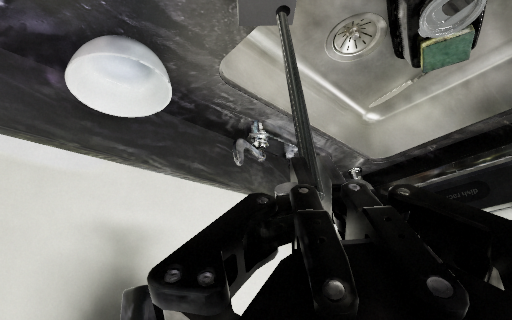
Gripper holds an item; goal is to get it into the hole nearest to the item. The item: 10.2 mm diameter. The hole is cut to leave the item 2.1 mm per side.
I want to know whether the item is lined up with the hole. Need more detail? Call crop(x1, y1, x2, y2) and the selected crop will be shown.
crop(240, 0, 340, 100)
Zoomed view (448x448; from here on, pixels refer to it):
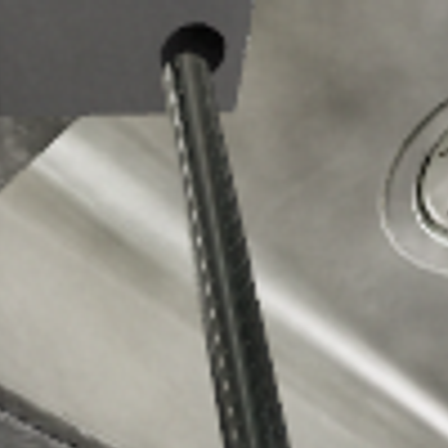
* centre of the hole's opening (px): [192, 53]
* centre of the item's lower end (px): [186, 76]
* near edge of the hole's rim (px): [188, 24]
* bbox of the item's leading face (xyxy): [163, 53, 209, 100]
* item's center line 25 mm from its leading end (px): [196, 131]
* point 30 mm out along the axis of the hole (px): [210, 151]
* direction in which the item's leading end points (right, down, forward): [-0.03, -0.75, 0.66]
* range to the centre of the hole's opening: 33.0 cm
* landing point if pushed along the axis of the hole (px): [184, 64]
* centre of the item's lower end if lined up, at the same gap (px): [195, 65]
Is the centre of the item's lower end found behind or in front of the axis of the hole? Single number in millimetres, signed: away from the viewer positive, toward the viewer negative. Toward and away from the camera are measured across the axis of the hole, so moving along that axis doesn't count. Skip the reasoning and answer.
+2.2
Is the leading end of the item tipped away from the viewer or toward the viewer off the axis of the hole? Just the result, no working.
away
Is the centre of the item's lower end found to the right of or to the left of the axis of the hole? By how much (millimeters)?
2.3 mm left
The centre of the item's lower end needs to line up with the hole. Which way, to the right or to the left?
right
